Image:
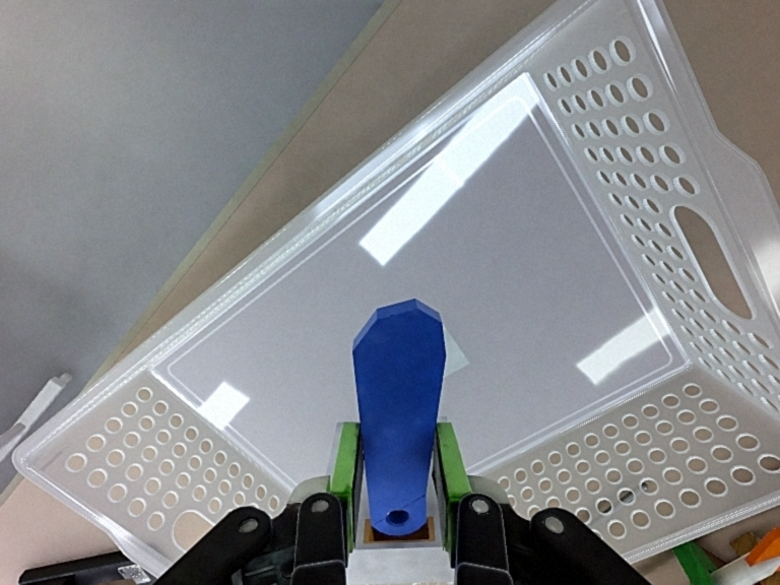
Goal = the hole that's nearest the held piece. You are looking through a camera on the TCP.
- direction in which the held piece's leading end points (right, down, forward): [0.01, 0.90, 0.43]
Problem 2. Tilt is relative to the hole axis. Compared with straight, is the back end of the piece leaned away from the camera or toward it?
Toward the camera
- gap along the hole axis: 1.7 mm
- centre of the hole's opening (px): (399, 529)
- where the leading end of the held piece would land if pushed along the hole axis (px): (398, 530)
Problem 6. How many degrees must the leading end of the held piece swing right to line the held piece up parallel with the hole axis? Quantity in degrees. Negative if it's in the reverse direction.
5
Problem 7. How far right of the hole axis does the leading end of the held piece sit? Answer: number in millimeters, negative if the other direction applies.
-0.3
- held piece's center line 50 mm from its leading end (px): (398, 446)
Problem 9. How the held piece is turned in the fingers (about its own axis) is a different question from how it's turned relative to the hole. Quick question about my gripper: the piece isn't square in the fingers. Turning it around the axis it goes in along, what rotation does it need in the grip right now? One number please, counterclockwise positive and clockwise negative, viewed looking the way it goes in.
-2°
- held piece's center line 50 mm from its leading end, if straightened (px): (387, 441)
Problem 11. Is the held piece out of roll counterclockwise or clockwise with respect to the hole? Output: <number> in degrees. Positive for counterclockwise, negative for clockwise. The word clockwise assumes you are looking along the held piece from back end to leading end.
3
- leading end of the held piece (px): (398, 527)
